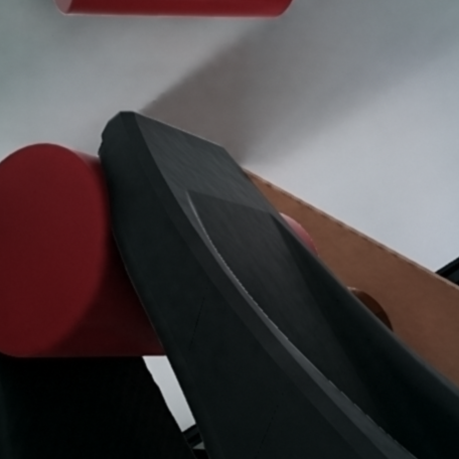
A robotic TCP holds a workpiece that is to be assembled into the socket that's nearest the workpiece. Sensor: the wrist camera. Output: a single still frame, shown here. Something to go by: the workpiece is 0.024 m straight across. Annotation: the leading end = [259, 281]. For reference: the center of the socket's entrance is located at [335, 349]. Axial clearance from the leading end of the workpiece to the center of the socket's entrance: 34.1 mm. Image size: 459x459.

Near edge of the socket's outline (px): [393, 365]
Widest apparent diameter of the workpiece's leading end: 144 px
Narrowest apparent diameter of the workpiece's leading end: 121 px
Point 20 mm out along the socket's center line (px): [282, 336]
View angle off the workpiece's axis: 32 deg
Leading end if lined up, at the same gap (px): [237, 326]
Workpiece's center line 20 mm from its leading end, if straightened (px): [181, 256]
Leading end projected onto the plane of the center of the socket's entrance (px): [354, 312]
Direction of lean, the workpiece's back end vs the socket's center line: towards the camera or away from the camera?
Towards
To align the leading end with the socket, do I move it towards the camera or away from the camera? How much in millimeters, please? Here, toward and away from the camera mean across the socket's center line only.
2.0 mm away
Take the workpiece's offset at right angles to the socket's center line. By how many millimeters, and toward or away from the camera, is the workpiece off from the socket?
2.0 mm toward the camera.
